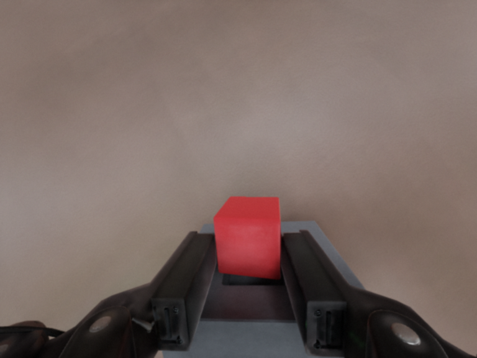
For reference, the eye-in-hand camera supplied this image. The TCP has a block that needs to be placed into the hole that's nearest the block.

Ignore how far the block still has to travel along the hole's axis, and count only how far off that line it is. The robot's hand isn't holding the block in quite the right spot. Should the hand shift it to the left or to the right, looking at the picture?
It should shift it to the right.

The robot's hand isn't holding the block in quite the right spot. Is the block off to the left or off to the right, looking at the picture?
It's off to the left.

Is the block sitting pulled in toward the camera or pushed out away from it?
Pushed out away from the camera, 2.2 mm.

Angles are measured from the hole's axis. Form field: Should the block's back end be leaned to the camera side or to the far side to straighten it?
The back end should be leaned 2° to the camera side.

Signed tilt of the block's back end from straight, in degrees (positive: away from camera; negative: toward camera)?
+2°

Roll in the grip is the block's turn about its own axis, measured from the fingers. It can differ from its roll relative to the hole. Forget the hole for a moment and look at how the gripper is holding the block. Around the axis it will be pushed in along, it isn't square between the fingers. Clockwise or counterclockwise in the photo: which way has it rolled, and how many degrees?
clockwise, 8 degrees

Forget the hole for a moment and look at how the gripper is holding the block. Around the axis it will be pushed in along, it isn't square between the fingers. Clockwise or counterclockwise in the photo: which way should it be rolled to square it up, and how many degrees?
counterclockwise, 8 degrees

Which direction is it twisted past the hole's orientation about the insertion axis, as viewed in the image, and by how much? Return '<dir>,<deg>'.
clockwise,8
